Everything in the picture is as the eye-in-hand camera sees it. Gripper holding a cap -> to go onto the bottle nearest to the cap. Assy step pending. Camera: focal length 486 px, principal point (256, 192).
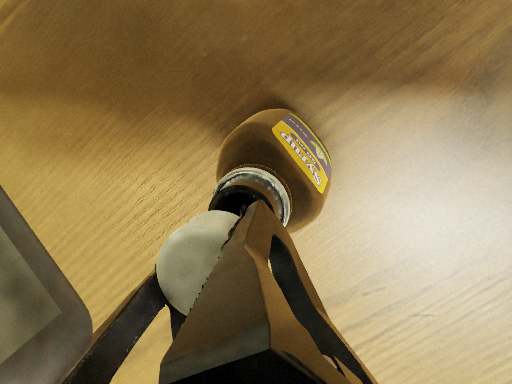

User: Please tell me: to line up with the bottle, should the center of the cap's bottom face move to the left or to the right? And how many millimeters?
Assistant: 1 mm right
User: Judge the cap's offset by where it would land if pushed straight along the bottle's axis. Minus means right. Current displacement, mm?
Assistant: 1 mm
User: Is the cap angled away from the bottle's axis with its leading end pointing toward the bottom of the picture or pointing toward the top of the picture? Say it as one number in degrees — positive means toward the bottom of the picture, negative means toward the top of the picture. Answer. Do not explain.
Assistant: 4.4
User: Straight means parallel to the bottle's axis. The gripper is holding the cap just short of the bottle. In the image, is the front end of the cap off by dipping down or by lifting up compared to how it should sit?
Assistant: down
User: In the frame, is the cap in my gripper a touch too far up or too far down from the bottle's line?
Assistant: down
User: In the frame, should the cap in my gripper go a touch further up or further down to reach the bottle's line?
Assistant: up
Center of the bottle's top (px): (240, 219)
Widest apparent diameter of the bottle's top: 71 px
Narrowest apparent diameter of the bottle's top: 64 px
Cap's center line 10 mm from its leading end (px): (208, 268)
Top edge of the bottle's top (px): (240, 185)
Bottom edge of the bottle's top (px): (241, 252)
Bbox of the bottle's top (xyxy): [207, 185, 275, 251]
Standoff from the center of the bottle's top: 20 mm
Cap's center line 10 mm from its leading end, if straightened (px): (210, 271)
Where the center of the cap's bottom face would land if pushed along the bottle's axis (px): (238, 232)
